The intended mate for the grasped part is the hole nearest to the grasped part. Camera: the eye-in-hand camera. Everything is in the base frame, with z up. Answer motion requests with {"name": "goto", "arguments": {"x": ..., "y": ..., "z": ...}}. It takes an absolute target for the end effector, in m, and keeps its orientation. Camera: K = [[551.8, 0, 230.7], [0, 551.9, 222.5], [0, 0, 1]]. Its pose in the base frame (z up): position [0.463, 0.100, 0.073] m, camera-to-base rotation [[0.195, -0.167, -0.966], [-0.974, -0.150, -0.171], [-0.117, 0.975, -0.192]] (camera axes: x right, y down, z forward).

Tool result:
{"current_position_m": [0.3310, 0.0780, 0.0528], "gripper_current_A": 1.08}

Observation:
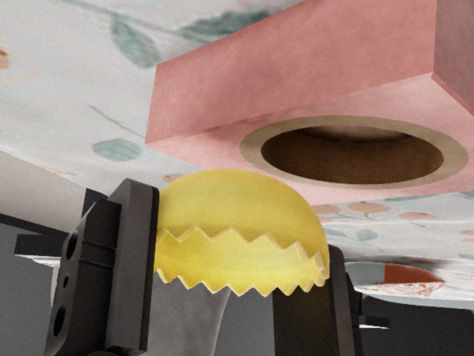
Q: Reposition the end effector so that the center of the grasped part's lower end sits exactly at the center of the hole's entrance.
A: {"name": "goto", "arguments": {"x": 0.3321, "y": 0.0496, "z": 0.0401}}
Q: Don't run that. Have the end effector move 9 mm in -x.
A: {"name": "goto", "arguments": {"x": 0.3220, "y": 0.0780, "z": 0.0528}}
